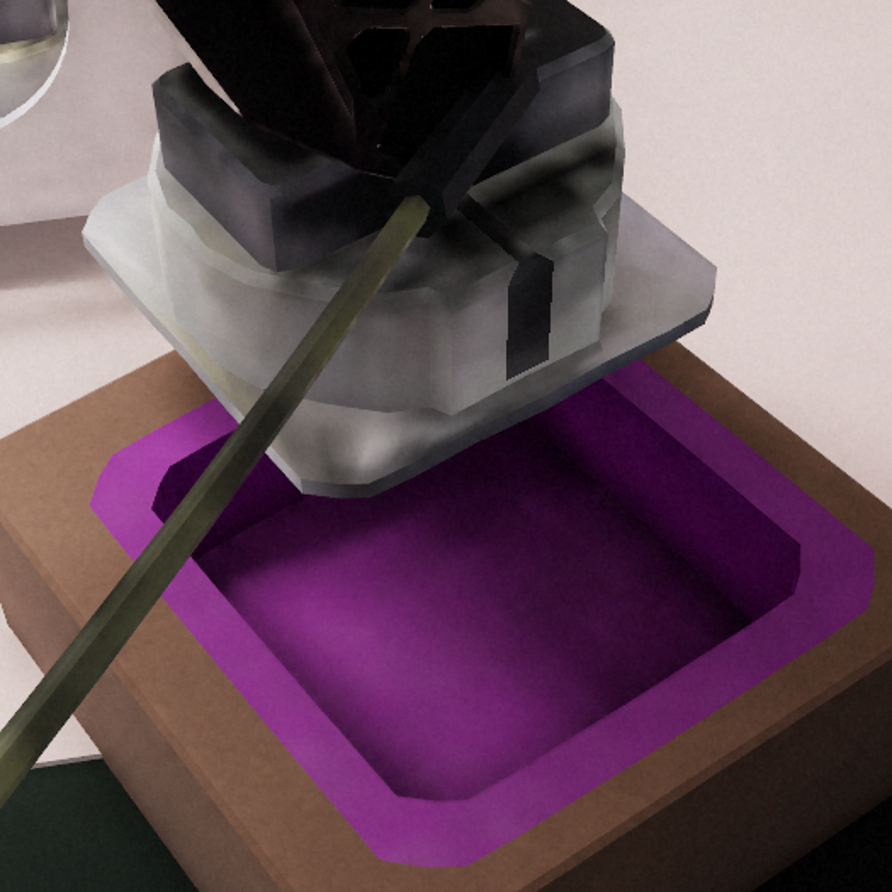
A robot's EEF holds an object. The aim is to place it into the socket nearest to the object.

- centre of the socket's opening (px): x=464, y=526
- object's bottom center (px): x=388, y=274
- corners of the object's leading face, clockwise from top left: x=67, y=236, x=436, y=70, x=744, y=316, x=327, y=533
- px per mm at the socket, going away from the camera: 7.5
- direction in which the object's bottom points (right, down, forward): [0.10, 0.65, 0.75]
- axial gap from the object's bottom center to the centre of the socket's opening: 17.3 mm
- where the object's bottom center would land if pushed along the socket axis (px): x=394, y=394
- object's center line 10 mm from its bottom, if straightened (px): x=384, y=196

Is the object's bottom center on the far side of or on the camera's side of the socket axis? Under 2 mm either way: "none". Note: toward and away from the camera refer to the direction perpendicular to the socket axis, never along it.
far side

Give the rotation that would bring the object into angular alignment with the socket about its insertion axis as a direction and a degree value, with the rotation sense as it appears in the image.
anticlockwise 2 deg

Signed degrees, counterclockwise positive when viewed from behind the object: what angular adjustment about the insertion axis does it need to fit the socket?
+2

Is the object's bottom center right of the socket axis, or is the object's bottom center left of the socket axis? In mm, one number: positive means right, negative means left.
-6.8

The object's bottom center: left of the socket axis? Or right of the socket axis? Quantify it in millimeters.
6.8 mm left
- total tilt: 1°
